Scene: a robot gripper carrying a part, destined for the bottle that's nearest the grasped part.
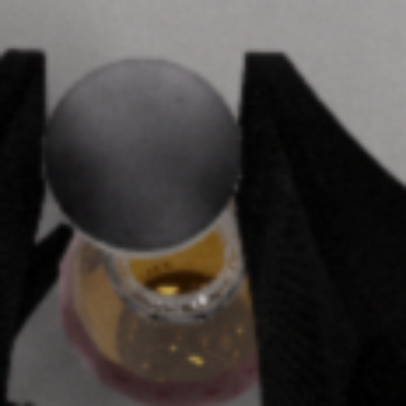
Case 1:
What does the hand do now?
Swing the part's upper end 2° to the left and 7° toward the top of the picture, pivoting on its lower end. Move the part 4 mm to the right and 6 mm toward the bottom of the picture. Then push it straight on.

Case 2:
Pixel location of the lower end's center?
[143, 167]

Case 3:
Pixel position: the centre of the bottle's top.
[175, 237]

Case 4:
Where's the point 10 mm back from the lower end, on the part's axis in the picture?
[142, 154]

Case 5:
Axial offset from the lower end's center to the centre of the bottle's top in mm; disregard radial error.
Hard to tell when looking along the axis: probably 22 to 38 mm. A look from the side would help.

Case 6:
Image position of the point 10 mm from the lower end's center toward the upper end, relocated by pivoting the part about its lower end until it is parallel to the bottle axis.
[139, 146]

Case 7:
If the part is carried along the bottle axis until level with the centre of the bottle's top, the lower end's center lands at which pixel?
[152, 207]

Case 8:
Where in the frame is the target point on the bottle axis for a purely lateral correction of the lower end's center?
[171, 201]

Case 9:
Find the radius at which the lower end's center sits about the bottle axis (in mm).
7 mm
